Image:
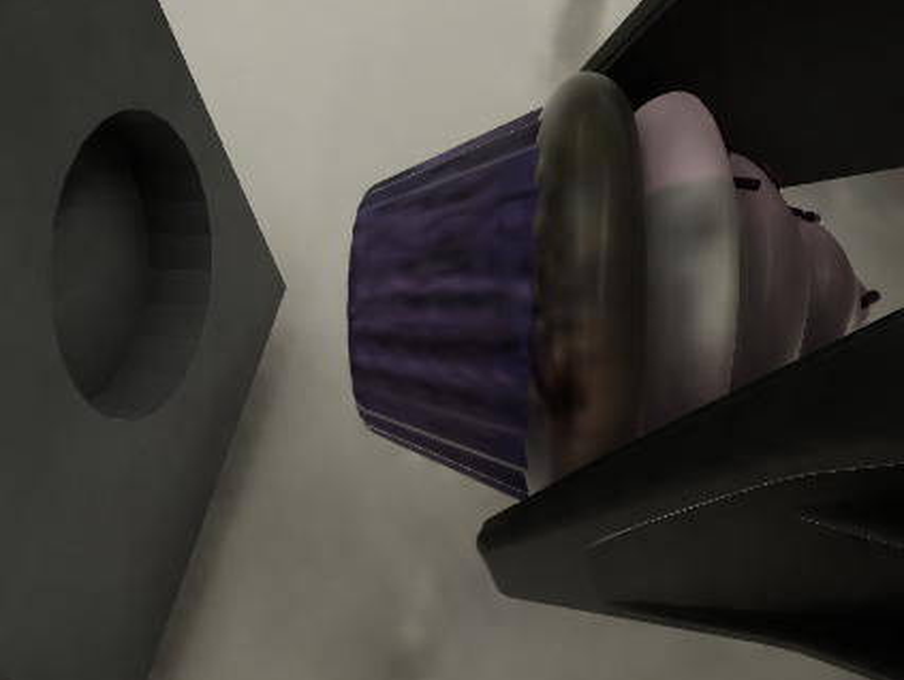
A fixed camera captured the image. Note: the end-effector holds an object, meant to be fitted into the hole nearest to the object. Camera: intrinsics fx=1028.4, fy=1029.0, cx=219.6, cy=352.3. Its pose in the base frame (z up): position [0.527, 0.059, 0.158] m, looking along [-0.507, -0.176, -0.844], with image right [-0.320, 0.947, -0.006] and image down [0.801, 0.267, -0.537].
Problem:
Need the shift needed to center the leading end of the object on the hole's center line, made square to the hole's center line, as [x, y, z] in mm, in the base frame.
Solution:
[-2.6, -0.9, 2.6]

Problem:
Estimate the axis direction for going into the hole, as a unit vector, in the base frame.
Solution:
[0.00, -0.95, -0.33]

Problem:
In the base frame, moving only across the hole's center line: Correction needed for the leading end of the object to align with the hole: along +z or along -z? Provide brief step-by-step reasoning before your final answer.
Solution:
Move toward the bottom of the picture ≈ -3.7 mm, along [0.78, 0.20, -0.59]
Move to the far side ≈ -0.6 mm, along [-0.62, 0.26, -0.74]
z: -3.7 × -0.59 + -0.6 × -0.74 = 2.6 mm
=> +z

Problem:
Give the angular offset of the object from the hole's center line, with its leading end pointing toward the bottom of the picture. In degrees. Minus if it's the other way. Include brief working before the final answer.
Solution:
Leading end at (365,309)
50 mm back along its center line: (834,308)
If it were straight, that would be at (848,339)
The difference has a component of 29.4 px toward the top of the picture
At about 9.77 px/mm, that's 29.4 / 9.77 = 3.0 mm
Its tail end leans asin(3.0 / 50) = 3° that way, so its leading end points toward the bottom of the picture
=> 3

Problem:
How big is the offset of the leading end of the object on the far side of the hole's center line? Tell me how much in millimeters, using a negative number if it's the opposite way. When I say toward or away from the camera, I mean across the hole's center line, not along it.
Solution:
0.6

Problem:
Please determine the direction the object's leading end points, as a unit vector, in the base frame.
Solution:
[0.15, -0.96, -0.23]

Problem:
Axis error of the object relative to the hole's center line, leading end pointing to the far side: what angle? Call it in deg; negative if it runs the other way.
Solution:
-10

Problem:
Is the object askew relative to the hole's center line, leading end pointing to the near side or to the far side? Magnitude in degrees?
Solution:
10° to the near side
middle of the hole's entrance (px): (141,267)
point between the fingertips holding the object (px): (498,359)
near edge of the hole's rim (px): (48,260)
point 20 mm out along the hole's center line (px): (279,274)
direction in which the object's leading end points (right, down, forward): [-0.96, -0.01, 0.29]
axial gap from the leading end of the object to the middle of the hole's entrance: 31.3 mm
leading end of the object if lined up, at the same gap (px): (365,278)
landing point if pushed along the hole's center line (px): (142,295)
